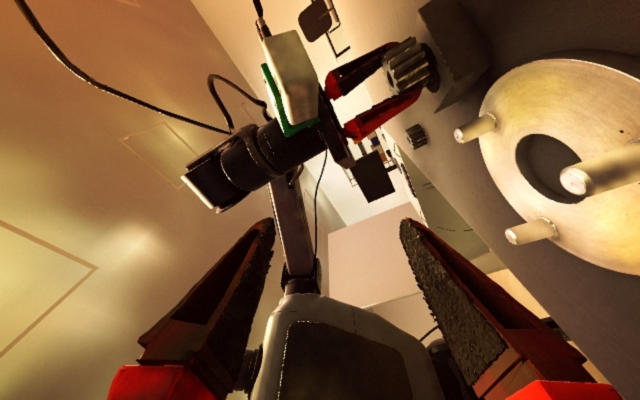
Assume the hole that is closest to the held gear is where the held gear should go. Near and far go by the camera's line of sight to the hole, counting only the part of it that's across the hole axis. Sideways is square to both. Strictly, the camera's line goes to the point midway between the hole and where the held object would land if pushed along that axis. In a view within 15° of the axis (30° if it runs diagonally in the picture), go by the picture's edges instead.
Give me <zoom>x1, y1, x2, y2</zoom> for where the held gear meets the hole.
<zoom>350, 0, 500, 150</zoom>
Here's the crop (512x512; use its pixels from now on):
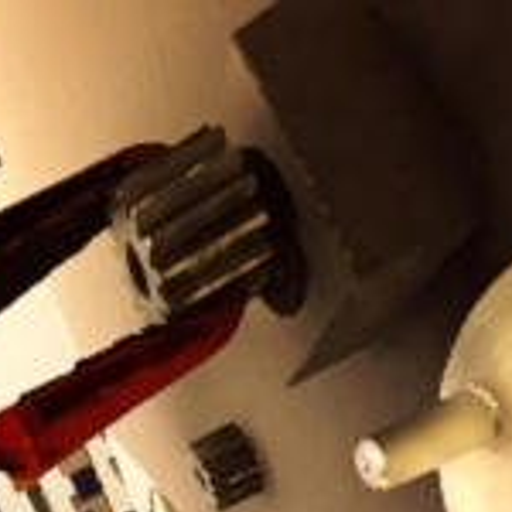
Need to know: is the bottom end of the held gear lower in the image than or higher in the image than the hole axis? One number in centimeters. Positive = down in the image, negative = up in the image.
-0.93
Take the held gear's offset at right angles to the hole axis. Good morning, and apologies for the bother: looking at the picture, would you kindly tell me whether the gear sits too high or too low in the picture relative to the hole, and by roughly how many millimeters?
Too high, by 9.3 mm
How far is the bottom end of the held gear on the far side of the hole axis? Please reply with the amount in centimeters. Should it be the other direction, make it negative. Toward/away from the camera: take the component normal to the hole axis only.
-0.87
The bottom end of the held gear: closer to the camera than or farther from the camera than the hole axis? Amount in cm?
closer, 0.87 cm
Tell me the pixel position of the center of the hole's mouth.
[265, 237]
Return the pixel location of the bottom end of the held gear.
[233, 213]
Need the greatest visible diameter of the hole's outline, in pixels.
178 px
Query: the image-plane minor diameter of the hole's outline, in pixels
69 px
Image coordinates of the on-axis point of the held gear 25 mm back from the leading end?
[139, 270]
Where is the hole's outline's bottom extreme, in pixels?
[291, 318]
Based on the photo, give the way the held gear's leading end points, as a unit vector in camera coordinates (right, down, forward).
[0.86, -0.40, -0.31]
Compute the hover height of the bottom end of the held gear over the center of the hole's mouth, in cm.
0.83 cm
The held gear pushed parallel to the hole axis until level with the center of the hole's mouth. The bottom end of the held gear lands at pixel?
[266, 192]
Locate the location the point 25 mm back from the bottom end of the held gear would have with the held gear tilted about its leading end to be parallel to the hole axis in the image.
[139, 271]
